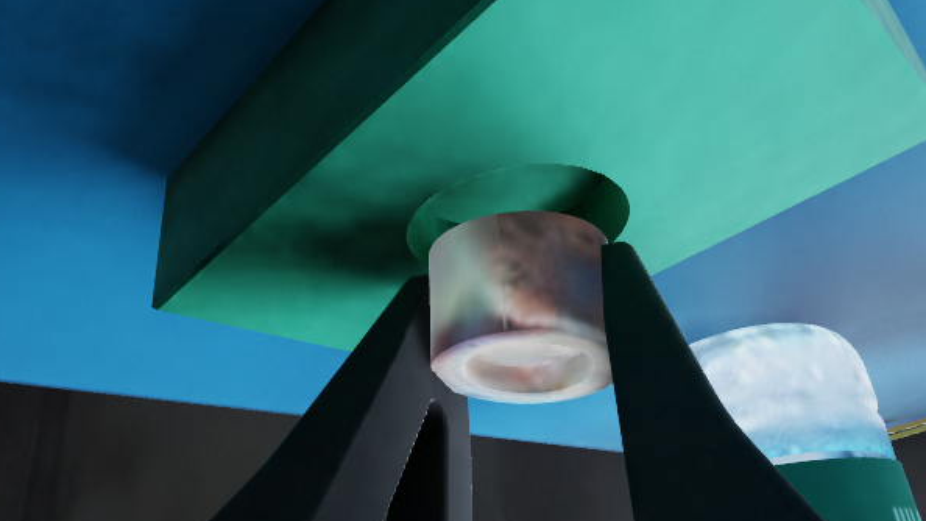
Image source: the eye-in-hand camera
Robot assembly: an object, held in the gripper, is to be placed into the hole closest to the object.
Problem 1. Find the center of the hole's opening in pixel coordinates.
(518, 231)
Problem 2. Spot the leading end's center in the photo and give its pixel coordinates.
(518, 256)
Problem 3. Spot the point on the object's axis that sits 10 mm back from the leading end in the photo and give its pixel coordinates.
(523, 332)
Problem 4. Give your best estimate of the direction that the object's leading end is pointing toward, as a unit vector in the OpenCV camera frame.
[-0.03, -0.89, 0.46]
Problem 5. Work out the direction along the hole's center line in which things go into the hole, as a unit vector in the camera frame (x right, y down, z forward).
[-0.11, -0.87, 0.48]
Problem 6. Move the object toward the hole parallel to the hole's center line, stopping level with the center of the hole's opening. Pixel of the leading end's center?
(515, 235)
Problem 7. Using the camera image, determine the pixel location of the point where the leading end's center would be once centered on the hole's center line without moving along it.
(521, 252)
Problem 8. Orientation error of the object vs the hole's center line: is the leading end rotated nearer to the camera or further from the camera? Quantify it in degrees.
Nearer, 1°
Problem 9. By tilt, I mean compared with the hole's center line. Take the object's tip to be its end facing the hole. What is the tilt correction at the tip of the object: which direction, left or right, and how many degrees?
Left, 5°
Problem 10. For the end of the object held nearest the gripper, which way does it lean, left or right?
left
